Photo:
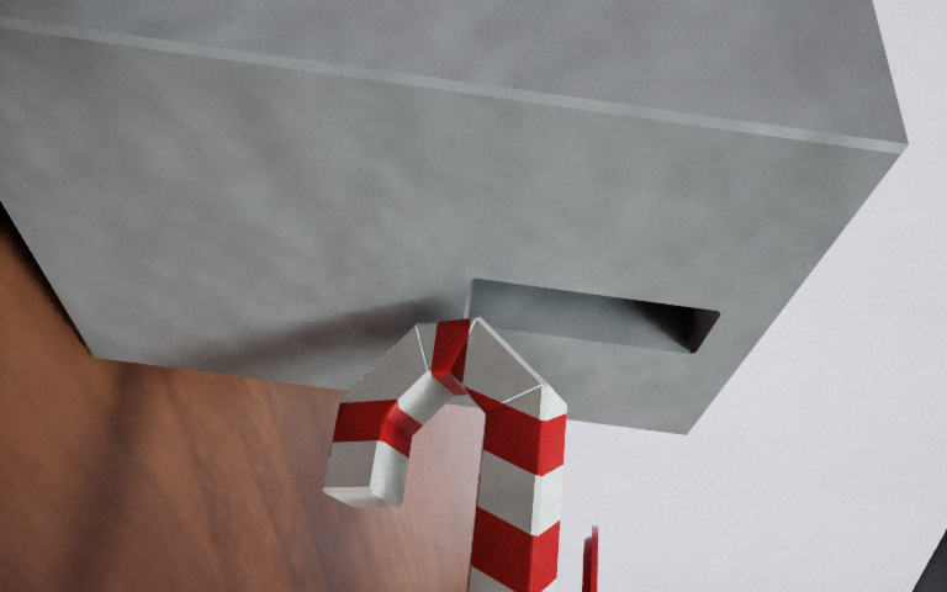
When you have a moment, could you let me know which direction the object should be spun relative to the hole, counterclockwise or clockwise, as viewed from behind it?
Clockwise
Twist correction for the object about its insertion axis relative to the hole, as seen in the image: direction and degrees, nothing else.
clockwise 29.2°
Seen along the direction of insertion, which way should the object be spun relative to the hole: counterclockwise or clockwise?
It should be spun clockwise.
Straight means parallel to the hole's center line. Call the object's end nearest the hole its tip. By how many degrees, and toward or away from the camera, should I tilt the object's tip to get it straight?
5.7 degrees, away from the camera.
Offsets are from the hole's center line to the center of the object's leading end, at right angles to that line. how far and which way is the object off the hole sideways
14.3 mm left
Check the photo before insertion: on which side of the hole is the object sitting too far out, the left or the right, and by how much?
The left, 14.3 mm
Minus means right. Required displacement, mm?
-14.3 mm
